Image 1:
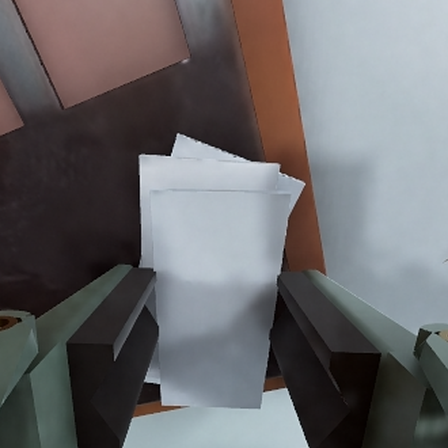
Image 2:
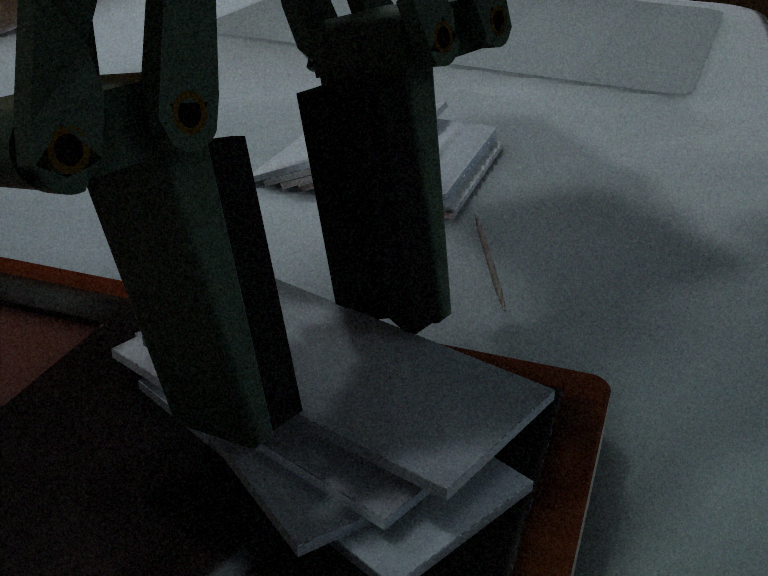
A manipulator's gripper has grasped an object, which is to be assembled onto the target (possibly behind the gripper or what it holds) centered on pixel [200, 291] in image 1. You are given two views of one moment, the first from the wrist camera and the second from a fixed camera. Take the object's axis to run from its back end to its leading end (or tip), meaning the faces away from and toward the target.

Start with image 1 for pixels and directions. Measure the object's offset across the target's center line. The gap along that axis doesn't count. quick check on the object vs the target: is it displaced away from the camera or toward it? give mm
away from the camera, 6.5 mm

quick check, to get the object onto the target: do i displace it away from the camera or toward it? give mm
toward the camera, 6.5 mm

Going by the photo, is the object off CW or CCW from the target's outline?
It's off 3° CCW.

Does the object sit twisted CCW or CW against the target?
It sits twisted 3° CCW.

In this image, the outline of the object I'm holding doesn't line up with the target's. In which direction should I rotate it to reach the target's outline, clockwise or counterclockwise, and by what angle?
Clockwise, 3°.

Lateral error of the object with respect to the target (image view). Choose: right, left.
Right
